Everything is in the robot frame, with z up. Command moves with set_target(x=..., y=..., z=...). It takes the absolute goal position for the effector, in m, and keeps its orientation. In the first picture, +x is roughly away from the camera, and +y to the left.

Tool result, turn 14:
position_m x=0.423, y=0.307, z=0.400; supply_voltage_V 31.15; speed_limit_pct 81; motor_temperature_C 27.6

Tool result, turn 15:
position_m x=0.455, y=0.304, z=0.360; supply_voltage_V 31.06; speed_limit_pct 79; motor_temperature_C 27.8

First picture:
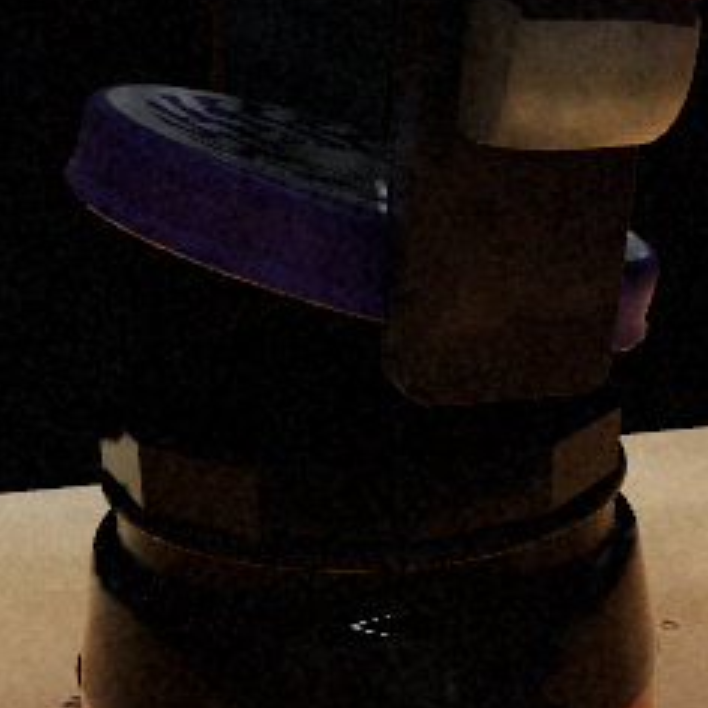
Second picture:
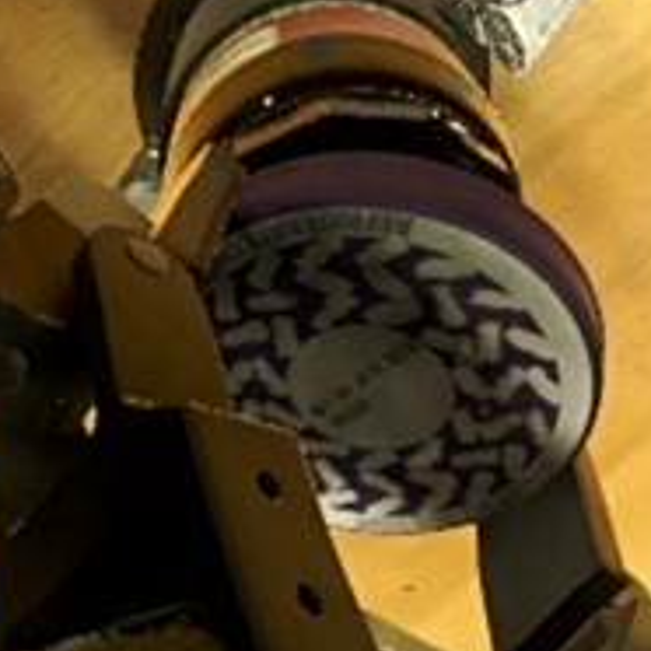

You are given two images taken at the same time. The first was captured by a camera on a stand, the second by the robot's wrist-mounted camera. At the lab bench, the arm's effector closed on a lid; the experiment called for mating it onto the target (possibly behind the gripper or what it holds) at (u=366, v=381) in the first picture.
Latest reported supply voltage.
31.06 V
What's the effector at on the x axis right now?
0.455 m
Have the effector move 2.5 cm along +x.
set_target(x=0.480, y=0.304, z=0.360)
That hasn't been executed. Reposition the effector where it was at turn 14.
set_target(x=0.423, y=0.307, z=0.400)
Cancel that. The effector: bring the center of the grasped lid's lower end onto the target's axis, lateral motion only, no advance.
set_target(x=0.452, y=0.304, z=0.360)
